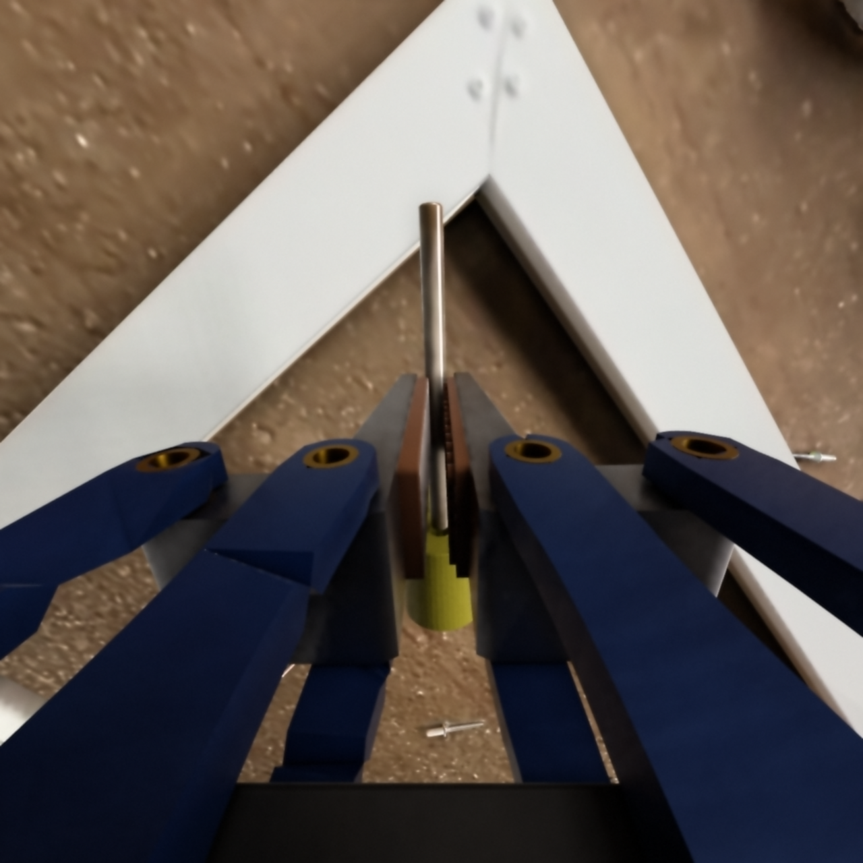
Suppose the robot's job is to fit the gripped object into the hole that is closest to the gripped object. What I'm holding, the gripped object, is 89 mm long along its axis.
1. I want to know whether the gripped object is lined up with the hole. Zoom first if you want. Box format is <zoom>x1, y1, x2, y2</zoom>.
<zoom>380, 440, 520, 580</zoom>
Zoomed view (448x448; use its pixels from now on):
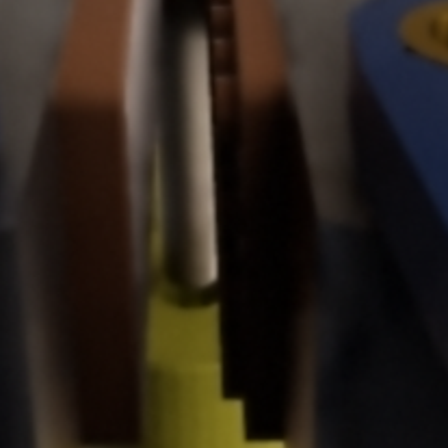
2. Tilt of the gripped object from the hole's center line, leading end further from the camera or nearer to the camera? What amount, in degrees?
3 deg further
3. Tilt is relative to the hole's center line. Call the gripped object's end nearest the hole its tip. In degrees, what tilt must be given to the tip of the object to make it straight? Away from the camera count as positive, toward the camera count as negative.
-3°
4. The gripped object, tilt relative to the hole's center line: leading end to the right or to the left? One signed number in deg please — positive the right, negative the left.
0
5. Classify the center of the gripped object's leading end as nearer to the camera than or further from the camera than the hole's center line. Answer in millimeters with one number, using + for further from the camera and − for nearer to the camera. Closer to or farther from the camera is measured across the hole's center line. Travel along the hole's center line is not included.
-0.1
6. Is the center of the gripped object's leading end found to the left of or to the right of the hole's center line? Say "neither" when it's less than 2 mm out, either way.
neither
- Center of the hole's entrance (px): (192, 289)
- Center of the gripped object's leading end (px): (191, 273)
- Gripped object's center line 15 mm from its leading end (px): (187, 139)
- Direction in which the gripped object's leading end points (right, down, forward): [0.03, 0.94, 0.33]
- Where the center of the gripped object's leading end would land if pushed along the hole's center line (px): (191, 289)
